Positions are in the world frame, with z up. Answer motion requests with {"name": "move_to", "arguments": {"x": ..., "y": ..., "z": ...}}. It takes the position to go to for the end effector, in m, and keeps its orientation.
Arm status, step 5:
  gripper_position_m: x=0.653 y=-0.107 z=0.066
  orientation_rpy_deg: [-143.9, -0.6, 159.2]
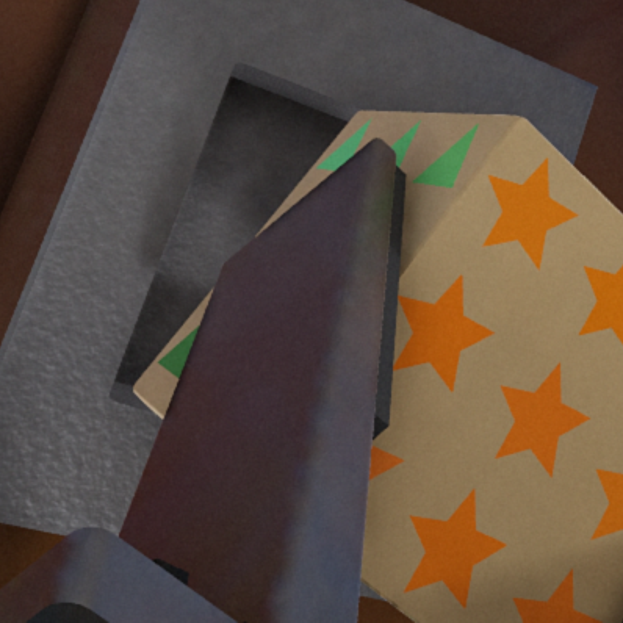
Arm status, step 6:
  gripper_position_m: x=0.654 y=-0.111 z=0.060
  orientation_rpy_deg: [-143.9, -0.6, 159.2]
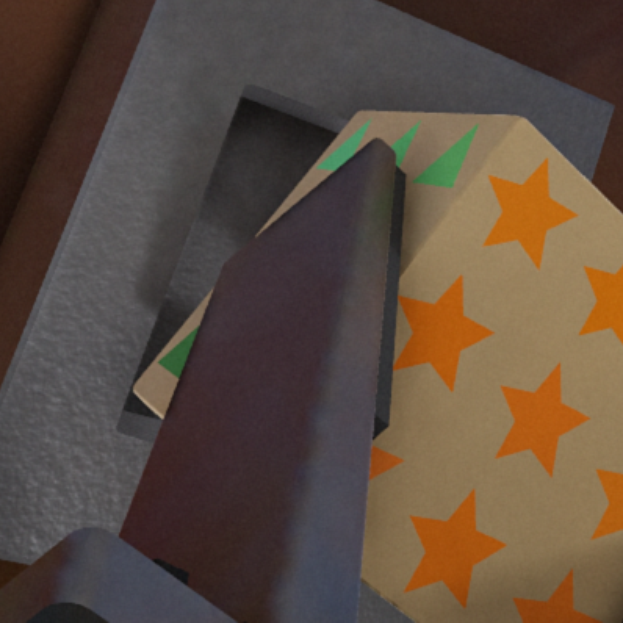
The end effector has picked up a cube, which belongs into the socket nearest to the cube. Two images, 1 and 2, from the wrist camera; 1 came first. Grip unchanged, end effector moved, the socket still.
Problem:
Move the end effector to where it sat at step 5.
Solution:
{"name": "move_to", "arguments": {"x": 0.653, "y": -0.107, "z": 0.066}}
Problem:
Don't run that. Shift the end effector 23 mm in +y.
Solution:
{"name": "move_to", "arguments": {"x": 0.654, "y": -0.088, "z": 0.060}}
